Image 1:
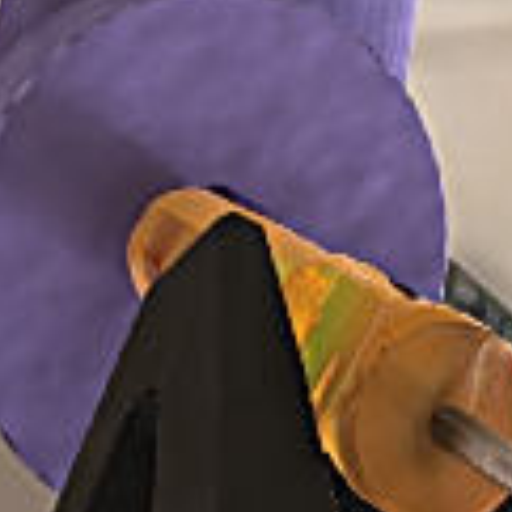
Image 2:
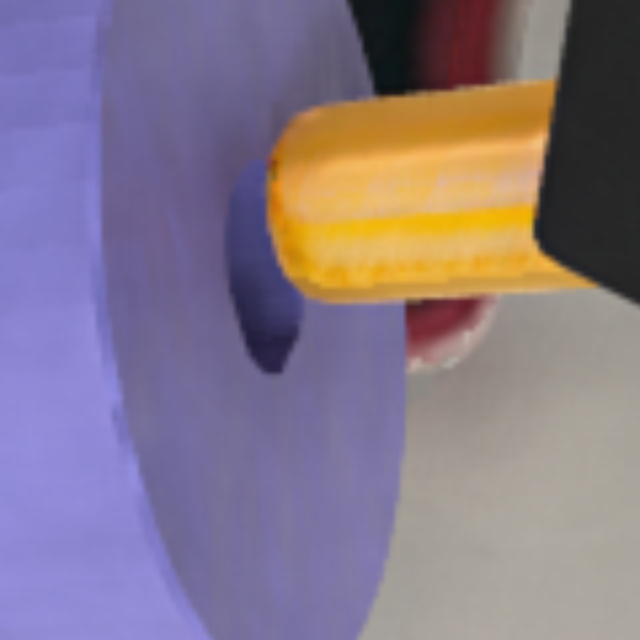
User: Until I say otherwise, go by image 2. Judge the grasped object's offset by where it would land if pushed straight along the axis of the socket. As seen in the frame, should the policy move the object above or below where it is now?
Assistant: Below
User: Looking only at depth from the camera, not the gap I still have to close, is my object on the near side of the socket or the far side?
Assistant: It's on the far side.
